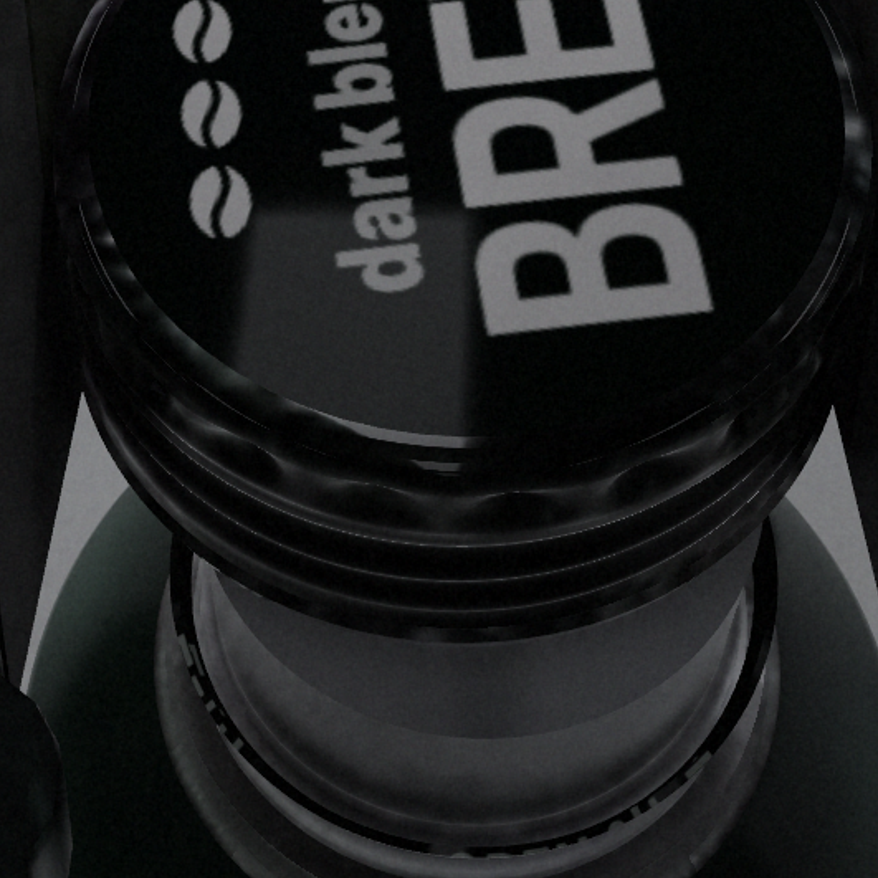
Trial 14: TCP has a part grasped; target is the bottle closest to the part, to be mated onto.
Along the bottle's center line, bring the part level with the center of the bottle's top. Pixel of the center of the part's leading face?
(450, 490)
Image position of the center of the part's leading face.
(455, 313)
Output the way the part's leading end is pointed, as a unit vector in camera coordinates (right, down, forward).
[0.02, 0.55, 0.84]
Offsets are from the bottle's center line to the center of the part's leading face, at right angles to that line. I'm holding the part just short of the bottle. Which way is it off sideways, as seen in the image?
Left.
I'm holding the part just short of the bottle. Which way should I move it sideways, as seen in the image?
Right.
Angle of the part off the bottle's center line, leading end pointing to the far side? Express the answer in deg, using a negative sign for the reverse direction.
-0.6
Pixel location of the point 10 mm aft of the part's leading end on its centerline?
(459, 202)
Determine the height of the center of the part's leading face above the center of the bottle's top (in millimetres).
20.0 mm
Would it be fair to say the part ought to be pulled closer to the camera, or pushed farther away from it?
pushed
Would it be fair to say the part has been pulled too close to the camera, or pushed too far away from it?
pulled
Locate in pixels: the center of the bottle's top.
(479, 466)
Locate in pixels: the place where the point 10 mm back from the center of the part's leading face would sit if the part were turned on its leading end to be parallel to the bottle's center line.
(459, 204)
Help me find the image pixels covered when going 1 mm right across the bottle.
16.9
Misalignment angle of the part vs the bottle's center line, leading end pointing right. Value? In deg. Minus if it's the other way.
0.1
